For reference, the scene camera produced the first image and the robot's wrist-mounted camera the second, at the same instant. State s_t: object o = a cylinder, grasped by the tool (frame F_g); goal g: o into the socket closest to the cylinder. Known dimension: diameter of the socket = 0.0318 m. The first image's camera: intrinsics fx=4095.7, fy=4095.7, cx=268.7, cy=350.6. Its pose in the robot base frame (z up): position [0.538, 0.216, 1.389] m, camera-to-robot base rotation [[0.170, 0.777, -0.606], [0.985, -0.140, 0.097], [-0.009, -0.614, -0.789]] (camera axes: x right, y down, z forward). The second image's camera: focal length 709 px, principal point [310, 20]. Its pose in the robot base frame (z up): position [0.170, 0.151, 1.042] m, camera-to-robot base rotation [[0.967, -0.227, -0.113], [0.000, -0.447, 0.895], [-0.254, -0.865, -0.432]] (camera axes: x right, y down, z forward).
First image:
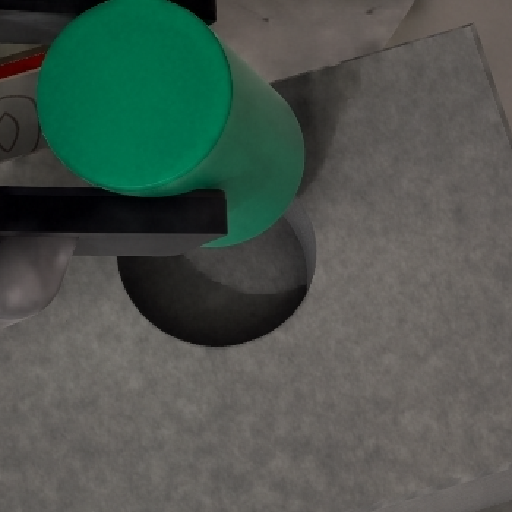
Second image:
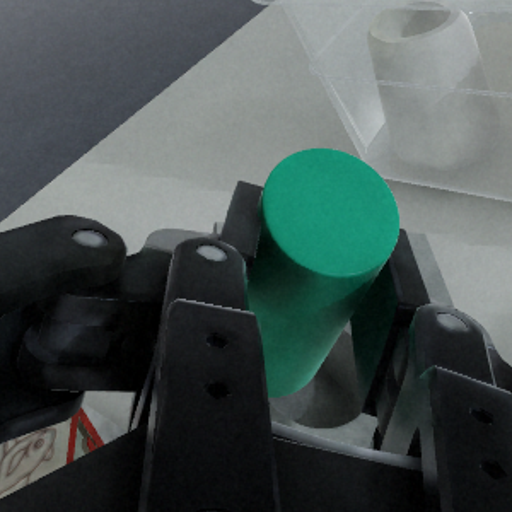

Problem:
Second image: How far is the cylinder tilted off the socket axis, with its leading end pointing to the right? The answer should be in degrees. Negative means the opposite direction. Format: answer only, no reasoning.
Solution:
-6

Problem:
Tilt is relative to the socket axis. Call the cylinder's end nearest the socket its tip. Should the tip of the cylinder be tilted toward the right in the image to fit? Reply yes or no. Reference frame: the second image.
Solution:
yes

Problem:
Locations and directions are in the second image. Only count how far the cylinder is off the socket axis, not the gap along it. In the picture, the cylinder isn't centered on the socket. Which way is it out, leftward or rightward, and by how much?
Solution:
Leftward, 13.2 mm

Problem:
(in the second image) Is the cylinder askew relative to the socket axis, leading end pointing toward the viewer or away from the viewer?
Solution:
away

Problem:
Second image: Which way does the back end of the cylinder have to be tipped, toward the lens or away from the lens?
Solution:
Away from the lens
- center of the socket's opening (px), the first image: [216, 251]
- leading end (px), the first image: [215, 158]
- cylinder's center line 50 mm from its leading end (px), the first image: [142, 106]
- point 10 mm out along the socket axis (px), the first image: [220, 237]
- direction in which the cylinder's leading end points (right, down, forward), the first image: [0.20, 0.11, 0.97]
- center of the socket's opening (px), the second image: [314, 368]
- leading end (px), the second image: [269, 337]
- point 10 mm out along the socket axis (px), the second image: [323, 342]
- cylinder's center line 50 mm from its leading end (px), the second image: [320, 237]
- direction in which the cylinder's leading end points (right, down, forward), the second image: [-0.25, 0.71, 0.66]
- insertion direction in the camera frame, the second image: [-0.21, 0.87, 0.44]
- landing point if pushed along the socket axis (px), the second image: [264, 356]
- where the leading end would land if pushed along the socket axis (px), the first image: [213, 169]

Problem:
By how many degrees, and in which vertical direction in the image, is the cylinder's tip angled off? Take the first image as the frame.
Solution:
5° up

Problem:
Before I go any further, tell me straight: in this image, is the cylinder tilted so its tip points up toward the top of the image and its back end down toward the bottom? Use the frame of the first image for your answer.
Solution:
Yes

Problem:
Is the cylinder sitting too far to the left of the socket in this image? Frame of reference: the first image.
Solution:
Yes

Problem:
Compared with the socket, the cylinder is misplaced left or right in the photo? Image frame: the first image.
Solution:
Left
